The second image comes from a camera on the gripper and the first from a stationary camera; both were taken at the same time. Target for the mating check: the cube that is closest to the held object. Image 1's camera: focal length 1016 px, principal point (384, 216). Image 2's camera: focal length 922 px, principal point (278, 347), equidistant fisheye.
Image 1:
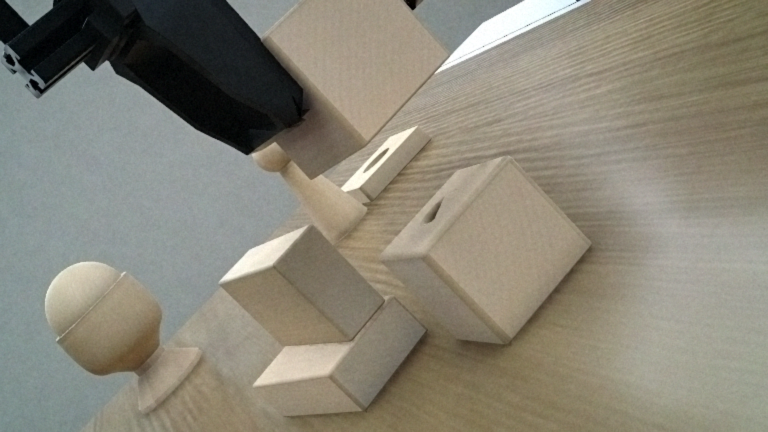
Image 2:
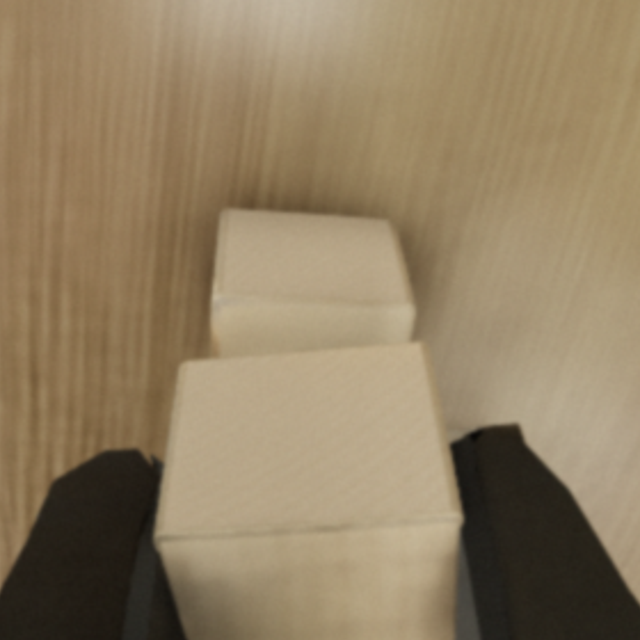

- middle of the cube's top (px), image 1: (439, 207)
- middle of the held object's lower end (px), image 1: (379, 119)
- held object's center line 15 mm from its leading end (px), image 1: (332, 69)
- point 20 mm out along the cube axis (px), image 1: (380, 145)
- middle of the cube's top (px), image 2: (308, 379)
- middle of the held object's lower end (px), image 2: (314, 441)
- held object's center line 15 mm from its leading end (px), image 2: (317, 524)
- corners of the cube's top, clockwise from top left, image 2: (211, 296), (419, 307), (392, 452), (207, 444)
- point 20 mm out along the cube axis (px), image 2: (313, 465)
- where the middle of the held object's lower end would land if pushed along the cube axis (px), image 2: (307, 332)
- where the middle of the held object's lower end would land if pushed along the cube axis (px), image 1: (457, 201)
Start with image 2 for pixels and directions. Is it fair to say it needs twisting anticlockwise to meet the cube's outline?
No
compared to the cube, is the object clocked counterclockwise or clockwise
counterclockwise
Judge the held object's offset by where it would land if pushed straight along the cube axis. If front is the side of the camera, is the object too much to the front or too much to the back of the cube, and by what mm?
Too much to the front, 9 mm.
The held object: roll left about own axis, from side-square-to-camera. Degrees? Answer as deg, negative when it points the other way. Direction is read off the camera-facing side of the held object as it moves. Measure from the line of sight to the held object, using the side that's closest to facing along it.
3.0
